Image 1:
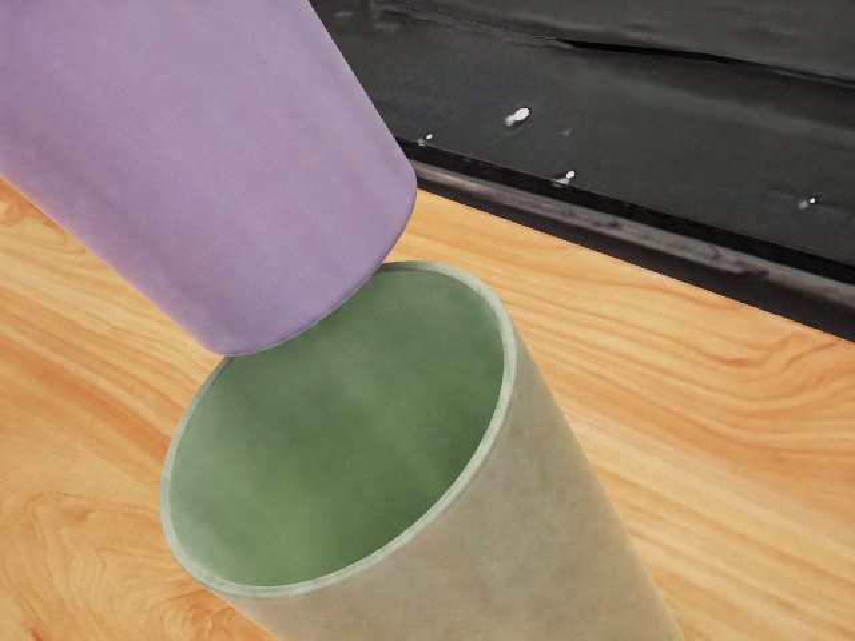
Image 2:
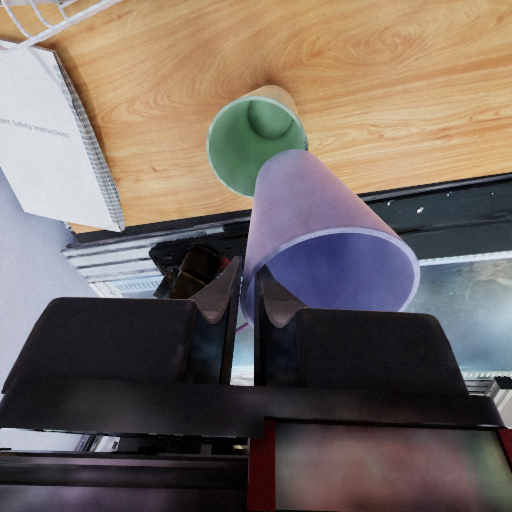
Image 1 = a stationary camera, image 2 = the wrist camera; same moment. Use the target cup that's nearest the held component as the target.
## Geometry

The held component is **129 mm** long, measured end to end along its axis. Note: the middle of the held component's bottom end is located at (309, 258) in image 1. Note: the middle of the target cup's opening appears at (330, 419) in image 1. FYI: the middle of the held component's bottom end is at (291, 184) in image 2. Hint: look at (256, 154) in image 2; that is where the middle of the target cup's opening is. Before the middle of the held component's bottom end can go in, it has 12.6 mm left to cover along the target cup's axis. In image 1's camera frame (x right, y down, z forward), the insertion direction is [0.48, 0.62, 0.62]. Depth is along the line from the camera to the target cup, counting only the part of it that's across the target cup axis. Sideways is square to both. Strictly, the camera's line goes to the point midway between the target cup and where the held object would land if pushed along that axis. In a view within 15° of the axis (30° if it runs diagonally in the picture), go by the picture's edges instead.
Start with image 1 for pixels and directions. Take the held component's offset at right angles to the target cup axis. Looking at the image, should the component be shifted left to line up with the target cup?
Yes
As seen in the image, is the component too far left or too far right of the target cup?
Too far right
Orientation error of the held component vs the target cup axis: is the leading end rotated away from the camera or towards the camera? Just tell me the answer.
towards
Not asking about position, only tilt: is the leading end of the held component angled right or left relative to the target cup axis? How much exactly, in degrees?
1° right
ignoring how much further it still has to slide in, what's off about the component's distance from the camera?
it's too far
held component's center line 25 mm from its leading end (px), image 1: (239, 178)
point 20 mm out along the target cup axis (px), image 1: (280, 362)
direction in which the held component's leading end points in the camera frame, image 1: [0.57, 0.67, 0.47]
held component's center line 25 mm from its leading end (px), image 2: (295, 198)
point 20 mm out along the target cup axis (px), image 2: (252, 163)
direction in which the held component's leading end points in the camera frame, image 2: [-0.04, -0.65, 0.76]
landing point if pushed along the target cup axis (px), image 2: (291, 177)
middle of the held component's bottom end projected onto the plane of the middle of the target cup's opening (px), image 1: (338, 294)
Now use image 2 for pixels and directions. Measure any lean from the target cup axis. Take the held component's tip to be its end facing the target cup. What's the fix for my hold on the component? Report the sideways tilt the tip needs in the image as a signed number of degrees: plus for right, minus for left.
10°
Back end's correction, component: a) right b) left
b
